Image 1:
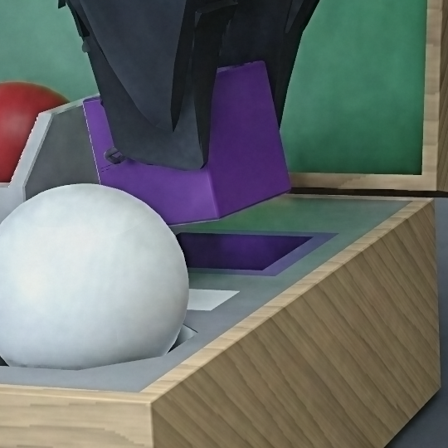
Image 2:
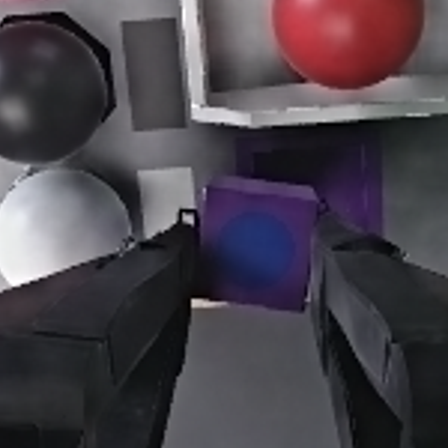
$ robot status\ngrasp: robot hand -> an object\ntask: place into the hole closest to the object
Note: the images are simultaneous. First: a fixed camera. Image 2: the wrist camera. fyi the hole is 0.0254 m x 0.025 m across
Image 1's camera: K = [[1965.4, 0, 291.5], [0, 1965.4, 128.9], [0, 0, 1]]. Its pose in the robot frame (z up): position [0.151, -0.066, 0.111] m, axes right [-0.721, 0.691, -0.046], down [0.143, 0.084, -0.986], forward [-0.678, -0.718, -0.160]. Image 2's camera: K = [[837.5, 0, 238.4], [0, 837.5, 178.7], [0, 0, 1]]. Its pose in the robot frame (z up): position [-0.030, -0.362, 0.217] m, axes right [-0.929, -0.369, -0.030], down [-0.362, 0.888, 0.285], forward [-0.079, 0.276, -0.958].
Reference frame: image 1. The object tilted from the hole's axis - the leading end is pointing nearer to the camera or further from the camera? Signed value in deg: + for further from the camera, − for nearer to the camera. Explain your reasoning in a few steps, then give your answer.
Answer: Leading end at (202, 212)
10 mm back along its center line: (189, 152)
If it were straight, that would be at (199, 151)
The difference has a component of 0.8 px further from the camera
At about 1.05 px/mm, that's 0.8 / 1.05 = 0.8 mm
Its back end leans asin(0.8 / 10) = 5° that way, so its leading end points nearer to the camera
So: -5

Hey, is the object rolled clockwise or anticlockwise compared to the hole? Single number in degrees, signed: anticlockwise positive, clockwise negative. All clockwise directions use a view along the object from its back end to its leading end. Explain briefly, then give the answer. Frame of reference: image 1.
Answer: Across its leading end, its midline runs from (148, 219) to (258, 205)
Matched to the hole, that would run from (142, 221) to (263, 202)
So it's rolled about 11° clockwise
So: -11

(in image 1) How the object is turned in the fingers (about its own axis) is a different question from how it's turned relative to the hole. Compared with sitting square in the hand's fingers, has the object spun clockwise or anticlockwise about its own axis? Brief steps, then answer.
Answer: Across its leading end, its midline runs from (148, 219) to (258, 205)
Square in the fingers, that would run from (144, 221) to (262, 203)
So it's rolled about 7° clockwise
So: Clockwise

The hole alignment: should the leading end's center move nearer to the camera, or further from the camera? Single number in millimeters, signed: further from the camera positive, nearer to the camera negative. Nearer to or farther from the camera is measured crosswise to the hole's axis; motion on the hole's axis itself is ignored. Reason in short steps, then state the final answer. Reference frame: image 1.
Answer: Image 1: leading end at (202, 212), hole at (219, 250)
Image 2: leading end at (256, 230), hole at (310, 202)
Let g be the gap along the axis, d the offset away from image 1's camera, and s the offset to the right in image 1
s ≈ -2.5 mm
In image 1 it looks 6.3 mm out along the axis: 0.98 g + 0.22 d = 6.3
In image 2 it looks -12.5 mm across the axis (right is positive): 0.96 d + 0.29 s = -12.5
Solving: g = 9.2 mm, d = -12.3 mm
So: 12.3

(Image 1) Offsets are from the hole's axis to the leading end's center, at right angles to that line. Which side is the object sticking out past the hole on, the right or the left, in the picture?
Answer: left

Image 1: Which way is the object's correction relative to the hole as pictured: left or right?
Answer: Right

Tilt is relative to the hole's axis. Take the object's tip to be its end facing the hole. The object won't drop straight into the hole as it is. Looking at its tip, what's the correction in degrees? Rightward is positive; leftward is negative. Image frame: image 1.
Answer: -9°

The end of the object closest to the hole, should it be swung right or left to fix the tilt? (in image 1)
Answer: It should be swung left.
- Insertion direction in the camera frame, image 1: [0.05, 0.99, 0.16]
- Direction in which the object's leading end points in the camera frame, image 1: [0.20, 0.98, 0.08]
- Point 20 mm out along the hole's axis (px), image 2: (315, 233)
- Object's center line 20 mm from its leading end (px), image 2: (255, 248)
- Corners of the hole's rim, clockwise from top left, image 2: (250, 151), (366, 145), (368, 252), (257, 257)
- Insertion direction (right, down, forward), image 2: [0.03, -0.28, 0.96]
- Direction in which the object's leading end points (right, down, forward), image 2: [0.03, -0.11, 0.99]
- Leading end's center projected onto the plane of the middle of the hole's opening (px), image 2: (256, 216)
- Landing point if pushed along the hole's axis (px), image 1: (205, 267)

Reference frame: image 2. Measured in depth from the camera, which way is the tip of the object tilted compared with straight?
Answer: Away from the camera

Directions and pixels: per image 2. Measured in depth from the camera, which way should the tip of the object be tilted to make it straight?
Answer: Toward the camera
